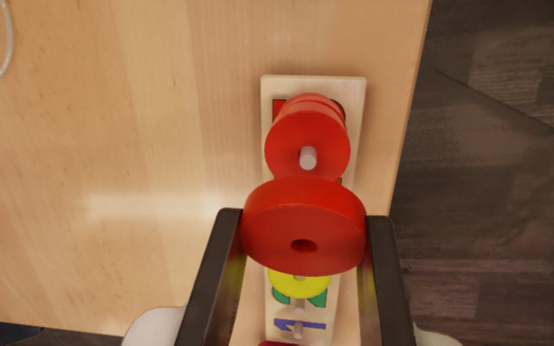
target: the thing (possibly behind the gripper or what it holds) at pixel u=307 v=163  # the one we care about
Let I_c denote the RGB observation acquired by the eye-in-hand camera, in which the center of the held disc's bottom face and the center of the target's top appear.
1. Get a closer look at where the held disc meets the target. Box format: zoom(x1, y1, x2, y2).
zoom(200, 100, 410, 310)
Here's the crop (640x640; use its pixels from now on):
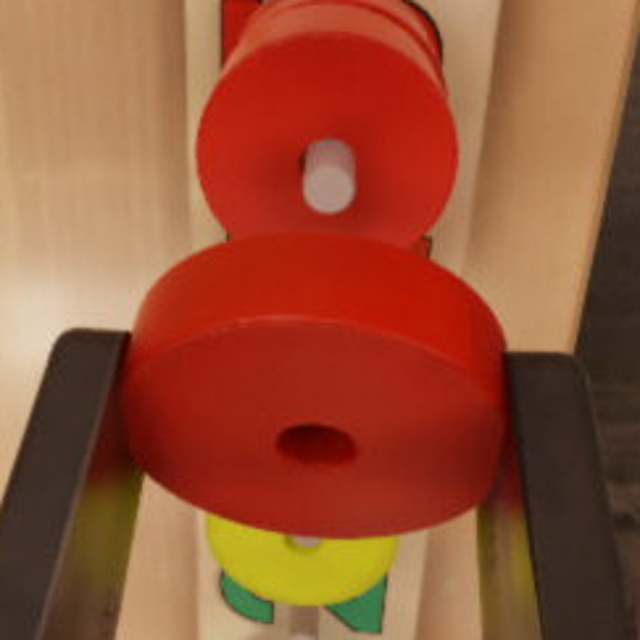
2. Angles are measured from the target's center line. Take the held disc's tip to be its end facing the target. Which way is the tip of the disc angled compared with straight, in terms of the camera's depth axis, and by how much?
Toward the camera, 19°
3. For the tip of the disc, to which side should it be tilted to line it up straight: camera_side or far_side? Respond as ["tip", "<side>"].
["tip", "far_side"]
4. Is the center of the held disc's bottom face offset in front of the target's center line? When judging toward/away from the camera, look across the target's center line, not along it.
no
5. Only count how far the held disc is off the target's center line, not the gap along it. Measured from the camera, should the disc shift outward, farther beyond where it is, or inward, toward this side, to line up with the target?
Inward
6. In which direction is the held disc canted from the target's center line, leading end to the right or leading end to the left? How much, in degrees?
right, 1°
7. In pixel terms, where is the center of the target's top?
(328, 191)
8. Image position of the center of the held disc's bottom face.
(316, 357)
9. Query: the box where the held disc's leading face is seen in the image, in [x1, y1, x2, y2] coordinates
[134, 226, 508, 455]
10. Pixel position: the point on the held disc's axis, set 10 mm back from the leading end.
(308, 445)
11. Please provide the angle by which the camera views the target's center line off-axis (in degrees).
24°
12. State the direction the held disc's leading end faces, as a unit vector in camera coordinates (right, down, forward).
[0.13, -0.70, 0.70]
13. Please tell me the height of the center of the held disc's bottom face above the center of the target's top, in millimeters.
32 mm
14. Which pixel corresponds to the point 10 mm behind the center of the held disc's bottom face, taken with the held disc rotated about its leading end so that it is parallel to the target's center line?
(311, 420)
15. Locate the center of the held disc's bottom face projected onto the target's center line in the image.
(320, 323)
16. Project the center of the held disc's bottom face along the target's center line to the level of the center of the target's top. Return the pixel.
(325, 219)
